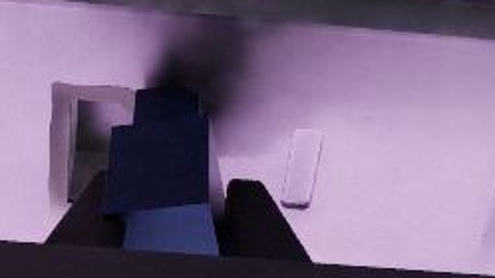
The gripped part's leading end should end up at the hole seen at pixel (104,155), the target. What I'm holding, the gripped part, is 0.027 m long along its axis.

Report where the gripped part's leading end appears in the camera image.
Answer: (176, 136)
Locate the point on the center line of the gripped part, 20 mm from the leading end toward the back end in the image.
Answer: (172, 238)
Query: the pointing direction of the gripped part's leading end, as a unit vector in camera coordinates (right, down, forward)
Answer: [0.02, -0.59, 0.81]
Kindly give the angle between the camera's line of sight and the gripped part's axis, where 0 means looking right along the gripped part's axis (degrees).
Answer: 38°
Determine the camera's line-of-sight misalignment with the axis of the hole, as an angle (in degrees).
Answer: 39°
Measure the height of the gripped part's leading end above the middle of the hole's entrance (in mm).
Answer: 2 mm
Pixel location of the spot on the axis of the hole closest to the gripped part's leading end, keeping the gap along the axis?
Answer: (103, 165)
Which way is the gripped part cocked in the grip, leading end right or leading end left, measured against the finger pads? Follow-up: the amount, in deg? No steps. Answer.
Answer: 0°
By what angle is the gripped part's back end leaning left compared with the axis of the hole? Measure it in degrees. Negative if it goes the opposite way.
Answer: -1
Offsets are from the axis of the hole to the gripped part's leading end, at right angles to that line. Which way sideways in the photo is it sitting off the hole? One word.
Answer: right
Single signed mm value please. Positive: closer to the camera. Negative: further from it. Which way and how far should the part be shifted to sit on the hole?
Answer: -6
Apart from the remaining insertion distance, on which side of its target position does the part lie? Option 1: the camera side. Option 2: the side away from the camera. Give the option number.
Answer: 1
